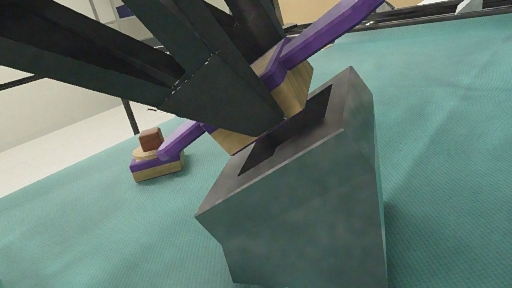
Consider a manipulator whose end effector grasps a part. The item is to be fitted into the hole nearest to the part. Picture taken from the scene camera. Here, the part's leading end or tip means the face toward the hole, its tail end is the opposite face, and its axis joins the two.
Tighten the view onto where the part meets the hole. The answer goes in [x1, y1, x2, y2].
[180, 20, 370, 210]
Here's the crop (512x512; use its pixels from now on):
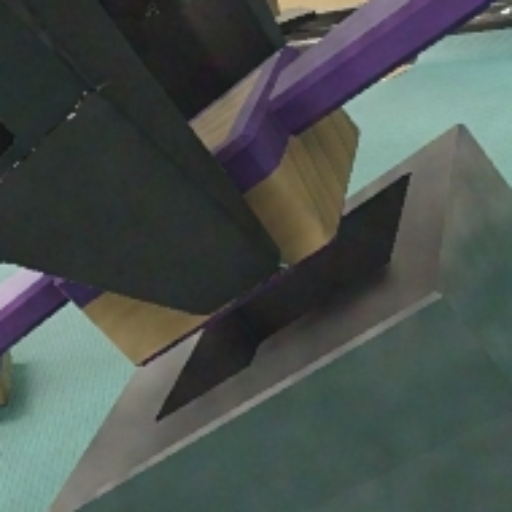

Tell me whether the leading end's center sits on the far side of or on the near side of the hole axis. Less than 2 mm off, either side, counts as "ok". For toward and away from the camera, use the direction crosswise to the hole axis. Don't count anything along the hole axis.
ok

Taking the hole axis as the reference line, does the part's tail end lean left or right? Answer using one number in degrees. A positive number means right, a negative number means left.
-1

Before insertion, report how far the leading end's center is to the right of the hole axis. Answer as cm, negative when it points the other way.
0.0

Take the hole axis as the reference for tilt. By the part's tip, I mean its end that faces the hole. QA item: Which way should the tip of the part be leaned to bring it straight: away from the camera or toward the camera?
The tip should be leaned 5° toward the camera.

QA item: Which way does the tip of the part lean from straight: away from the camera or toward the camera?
The tip leans 5° away from the camera.

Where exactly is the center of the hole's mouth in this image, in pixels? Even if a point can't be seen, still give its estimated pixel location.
(287, 291)

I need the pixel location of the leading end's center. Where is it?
(255, 249)

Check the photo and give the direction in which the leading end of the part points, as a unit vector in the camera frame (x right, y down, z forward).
[0.65, 0.70, 0.30]

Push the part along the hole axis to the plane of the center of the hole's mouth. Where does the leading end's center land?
(288, 289)
